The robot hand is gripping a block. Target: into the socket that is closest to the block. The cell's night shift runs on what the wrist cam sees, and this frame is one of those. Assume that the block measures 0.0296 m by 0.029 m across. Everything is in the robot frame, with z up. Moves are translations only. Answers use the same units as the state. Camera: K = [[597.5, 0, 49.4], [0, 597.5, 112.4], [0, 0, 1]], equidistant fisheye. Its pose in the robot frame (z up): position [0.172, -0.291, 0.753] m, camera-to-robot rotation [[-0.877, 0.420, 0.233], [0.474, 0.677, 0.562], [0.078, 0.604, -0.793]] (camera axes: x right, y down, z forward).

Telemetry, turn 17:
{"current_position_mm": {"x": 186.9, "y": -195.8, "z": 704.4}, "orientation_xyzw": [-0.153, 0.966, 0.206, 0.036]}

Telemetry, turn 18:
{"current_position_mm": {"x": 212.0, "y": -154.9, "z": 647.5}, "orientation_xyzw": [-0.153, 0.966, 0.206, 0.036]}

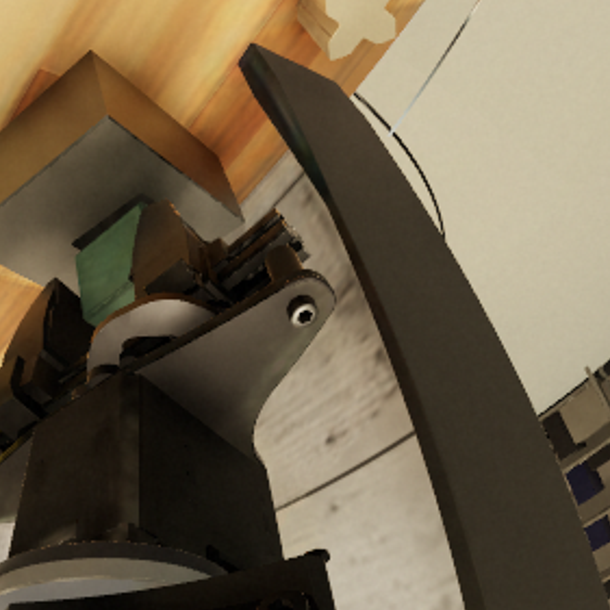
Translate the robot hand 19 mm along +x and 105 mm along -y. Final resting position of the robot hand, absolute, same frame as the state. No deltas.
{"x": 231.0, "y": -259.9, "z": 647.5}
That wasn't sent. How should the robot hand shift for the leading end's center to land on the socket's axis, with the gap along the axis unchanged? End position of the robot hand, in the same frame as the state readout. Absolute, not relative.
{"x": 211.6, "y": -153.7, "z": 647.5}
